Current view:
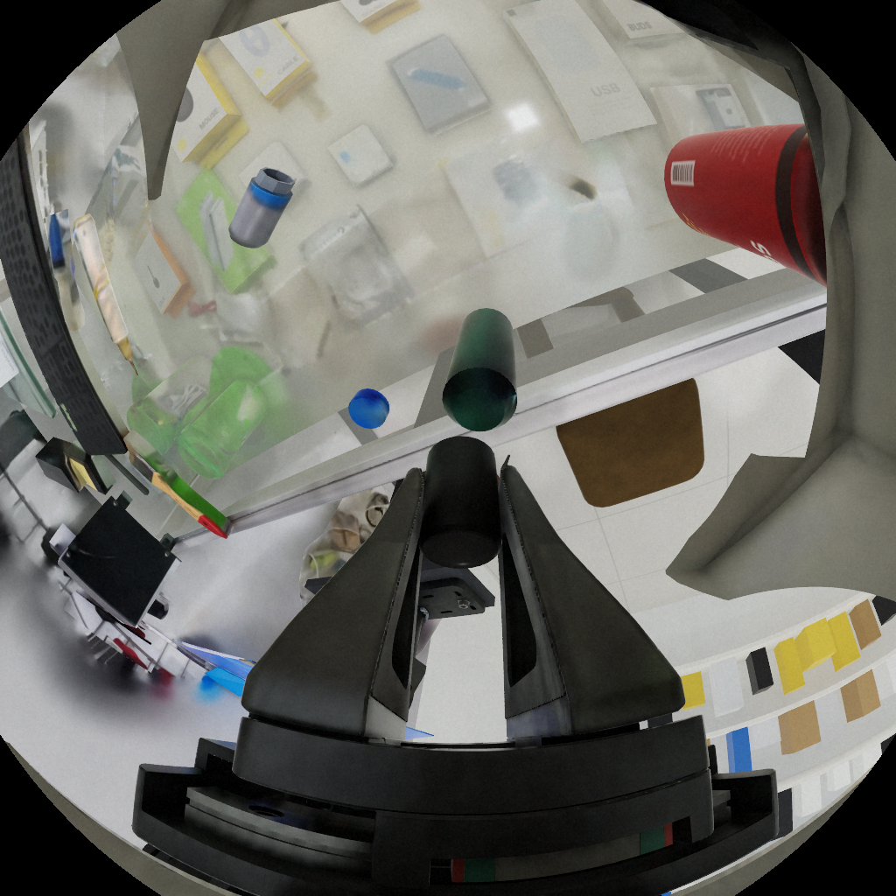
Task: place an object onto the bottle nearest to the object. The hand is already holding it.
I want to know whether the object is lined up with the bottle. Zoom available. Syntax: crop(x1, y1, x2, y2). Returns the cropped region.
crop(290, 350, 590, 650)
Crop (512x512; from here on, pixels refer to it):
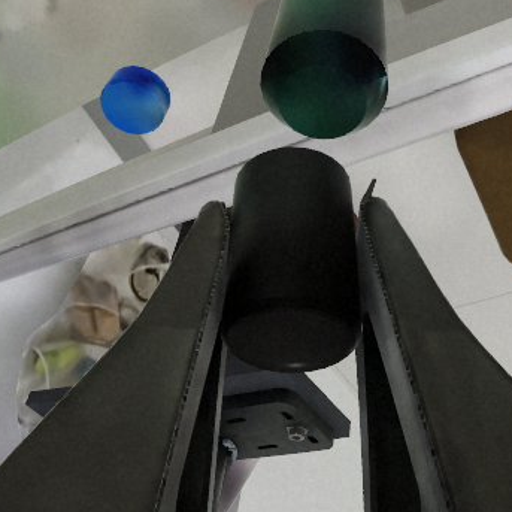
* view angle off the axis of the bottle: 34.0 degrees
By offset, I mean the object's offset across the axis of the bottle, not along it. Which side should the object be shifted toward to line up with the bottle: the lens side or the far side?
the lens side
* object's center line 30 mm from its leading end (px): (291, 334)
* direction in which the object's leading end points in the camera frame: [0.03, -0.68, 0.73]
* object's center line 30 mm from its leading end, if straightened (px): (271, 327)
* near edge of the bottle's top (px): (327, 62)
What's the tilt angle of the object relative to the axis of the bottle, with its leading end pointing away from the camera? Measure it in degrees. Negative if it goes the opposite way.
-2.9
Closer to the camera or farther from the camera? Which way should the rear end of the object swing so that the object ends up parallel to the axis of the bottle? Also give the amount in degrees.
closer, 2.9 degrees
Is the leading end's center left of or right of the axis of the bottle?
left
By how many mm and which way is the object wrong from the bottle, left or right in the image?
3.4 mm left
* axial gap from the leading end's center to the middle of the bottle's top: 27.6 mm
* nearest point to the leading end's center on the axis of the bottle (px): (312, 190)
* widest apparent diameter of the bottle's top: 96 px
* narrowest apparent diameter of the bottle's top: 79 px
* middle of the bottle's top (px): (322, 103)
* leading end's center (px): (292, 190)
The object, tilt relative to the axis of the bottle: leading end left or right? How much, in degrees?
left, 5.8 degrees
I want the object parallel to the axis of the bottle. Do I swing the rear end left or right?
left
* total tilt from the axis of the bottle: 6.4 degrees
